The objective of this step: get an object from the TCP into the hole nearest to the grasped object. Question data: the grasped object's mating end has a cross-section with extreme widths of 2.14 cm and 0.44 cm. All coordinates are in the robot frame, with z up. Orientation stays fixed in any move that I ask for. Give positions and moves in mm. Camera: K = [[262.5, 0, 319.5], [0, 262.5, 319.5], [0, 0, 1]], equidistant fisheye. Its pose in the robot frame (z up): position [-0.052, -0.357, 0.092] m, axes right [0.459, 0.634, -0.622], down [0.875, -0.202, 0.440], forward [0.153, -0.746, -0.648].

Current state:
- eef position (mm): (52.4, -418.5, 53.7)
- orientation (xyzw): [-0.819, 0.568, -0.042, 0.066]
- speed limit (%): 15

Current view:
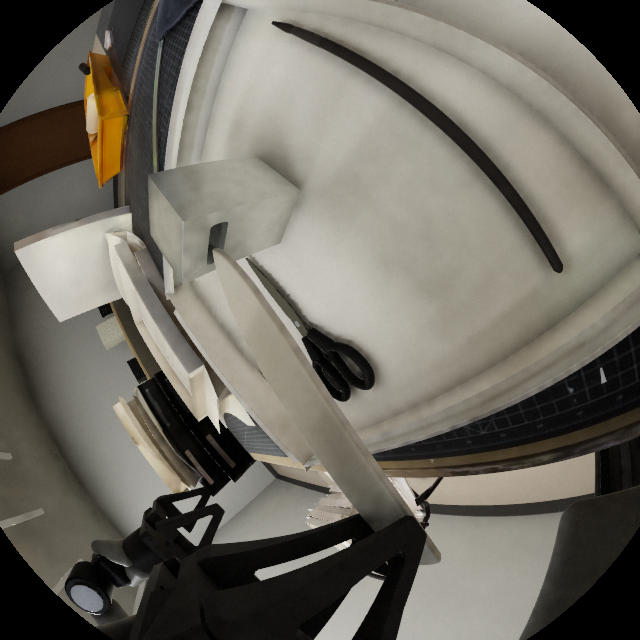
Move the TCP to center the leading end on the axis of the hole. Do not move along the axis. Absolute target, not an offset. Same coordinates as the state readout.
(52.7, -419.1, 51.1)

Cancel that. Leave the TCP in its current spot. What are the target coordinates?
(52.4, -418.5, 53.7)

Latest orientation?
[-0.819, 0.568, -0.042, 0.066]
